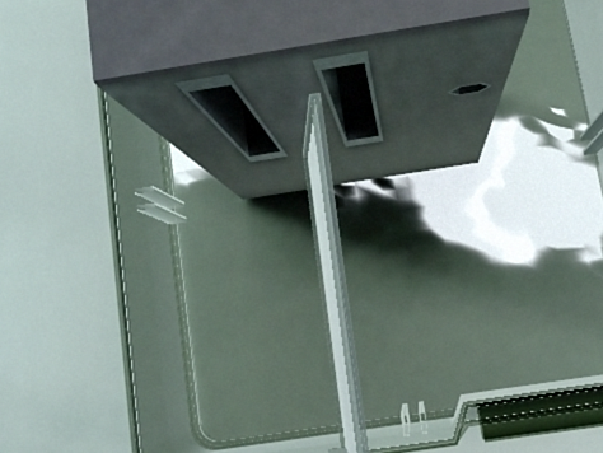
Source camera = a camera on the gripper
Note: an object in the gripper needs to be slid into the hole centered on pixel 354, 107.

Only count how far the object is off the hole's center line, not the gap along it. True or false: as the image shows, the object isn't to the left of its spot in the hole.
False
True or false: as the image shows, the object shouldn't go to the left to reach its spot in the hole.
True
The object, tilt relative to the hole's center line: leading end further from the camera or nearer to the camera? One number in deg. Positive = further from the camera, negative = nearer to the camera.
-1
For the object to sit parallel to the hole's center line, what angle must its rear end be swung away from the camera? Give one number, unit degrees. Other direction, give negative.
-1
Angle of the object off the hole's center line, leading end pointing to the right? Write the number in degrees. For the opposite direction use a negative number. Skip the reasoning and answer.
+1
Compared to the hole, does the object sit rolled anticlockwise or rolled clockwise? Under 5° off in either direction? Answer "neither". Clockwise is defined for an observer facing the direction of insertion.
Clockwise
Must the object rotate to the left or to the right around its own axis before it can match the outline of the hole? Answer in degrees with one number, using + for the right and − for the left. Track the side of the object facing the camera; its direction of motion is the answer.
-7
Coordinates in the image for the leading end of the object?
(310, 126)
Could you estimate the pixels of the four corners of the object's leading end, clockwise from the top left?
(309, 92), (320, 91), (310, 152), (302, 153)
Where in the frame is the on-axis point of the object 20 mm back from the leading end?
(326, 249)
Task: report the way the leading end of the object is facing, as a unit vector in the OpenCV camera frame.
[-0.12, -0.96, 0.24]
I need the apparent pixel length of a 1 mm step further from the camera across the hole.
1.4
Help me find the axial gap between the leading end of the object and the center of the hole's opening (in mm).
2
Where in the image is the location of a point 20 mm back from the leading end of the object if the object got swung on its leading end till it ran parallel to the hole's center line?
(328, 249)
